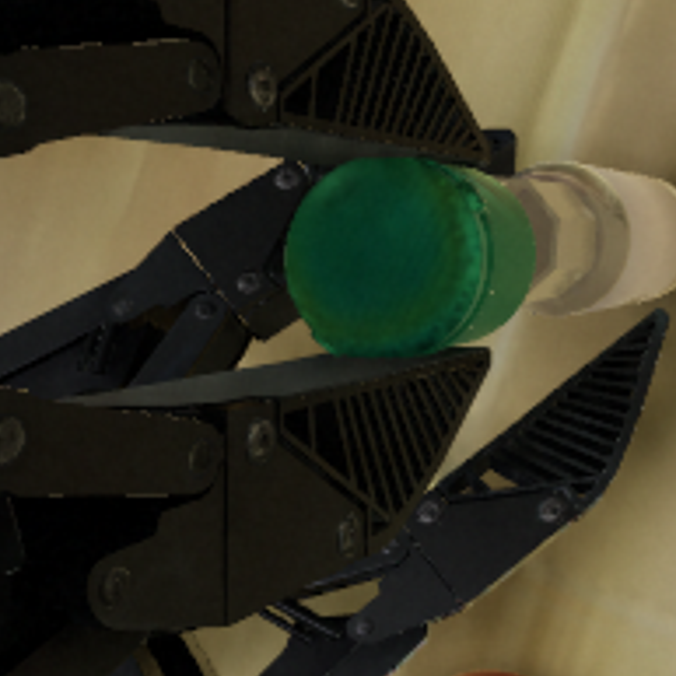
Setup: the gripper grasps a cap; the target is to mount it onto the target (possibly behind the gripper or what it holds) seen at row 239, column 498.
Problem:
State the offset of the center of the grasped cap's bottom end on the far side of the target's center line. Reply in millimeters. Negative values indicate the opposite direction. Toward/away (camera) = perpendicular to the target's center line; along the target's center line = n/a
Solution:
-2
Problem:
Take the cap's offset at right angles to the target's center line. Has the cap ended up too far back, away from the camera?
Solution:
No
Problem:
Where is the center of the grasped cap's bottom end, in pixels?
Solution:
(451, 255)
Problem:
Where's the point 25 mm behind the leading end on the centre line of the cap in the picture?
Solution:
(382, 257)
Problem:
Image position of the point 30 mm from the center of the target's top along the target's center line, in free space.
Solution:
(427, 239)
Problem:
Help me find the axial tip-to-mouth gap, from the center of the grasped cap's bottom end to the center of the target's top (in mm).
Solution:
25 mm
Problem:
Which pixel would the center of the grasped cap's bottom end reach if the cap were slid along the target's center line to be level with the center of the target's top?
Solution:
(509, 253)
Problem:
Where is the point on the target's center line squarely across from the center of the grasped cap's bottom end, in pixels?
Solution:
(439, 239)
